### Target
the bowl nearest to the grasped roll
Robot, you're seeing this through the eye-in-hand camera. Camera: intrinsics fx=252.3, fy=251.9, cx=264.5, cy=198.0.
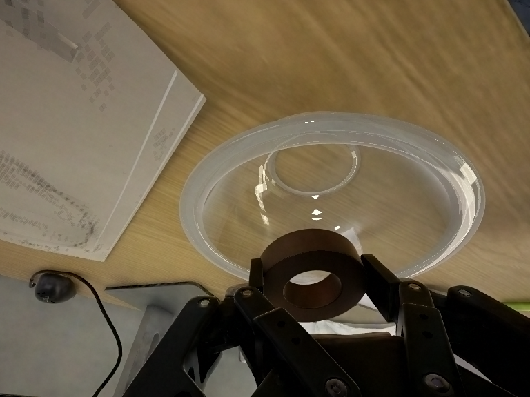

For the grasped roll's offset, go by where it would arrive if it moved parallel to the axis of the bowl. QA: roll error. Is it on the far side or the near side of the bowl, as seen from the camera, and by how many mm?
Far side, 11.2 mm
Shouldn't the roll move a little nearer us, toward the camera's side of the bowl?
Yes
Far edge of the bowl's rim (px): (317, 289)
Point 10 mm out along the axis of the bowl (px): (317, 256)
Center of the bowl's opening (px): (316, 242)
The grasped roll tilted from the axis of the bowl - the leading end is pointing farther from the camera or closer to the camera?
Farther
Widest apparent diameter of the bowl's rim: 268 px
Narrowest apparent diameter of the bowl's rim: 147 px
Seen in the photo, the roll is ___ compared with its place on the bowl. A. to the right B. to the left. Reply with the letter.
B
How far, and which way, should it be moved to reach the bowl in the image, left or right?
6.7 mm right
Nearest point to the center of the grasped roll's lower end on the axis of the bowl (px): (317, 258)
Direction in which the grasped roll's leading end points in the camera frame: [-0.03, -0.54, 0.84]
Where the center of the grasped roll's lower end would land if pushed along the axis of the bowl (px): (307, 251)
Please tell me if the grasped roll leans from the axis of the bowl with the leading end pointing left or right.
Left
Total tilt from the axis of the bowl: 18 deg
